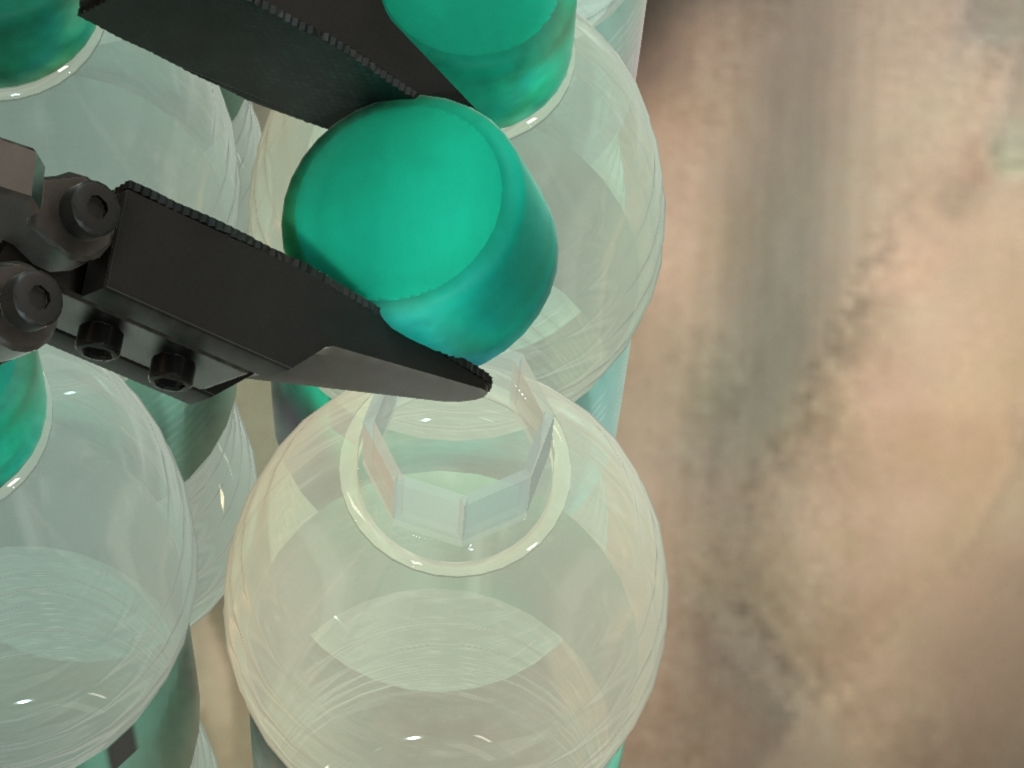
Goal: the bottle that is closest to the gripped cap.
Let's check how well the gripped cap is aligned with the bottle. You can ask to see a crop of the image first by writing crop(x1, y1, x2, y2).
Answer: crop(180, 10, 790, 620)
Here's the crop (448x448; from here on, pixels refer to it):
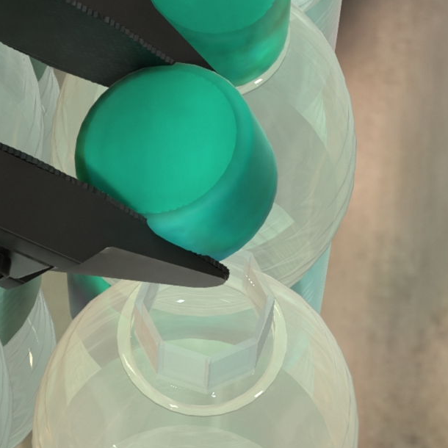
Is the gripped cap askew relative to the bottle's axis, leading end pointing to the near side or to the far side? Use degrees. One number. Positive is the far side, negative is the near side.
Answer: 2.3
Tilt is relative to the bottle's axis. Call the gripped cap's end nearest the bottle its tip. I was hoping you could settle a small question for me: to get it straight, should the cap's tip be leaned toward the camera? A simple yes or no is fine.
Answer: Yes
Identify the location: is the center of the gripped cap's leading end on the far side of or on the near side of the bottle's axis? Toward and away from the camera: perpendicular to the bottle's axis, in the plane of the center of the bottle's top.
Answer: far side
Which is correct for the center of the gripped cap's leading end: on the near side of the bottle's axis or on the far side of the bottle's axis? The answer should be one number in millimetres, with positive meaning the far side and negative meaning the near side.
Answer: 3.5
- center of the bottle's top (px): (204, 299)
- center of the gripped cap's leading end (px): (189, 187)
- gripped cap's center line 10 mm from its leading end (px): (173, 161)
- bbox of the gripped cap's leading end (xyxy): [102, 105, 278, 271]
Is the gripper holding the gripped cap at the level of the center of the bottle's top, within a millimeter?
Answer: no
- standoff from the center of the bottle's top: 37.0 mm
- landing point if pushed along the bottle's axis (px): (185, 280)
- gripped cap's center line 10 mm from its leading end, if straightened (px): (191, 159)
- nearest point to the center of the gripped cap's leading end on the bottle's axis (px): (211, 207)
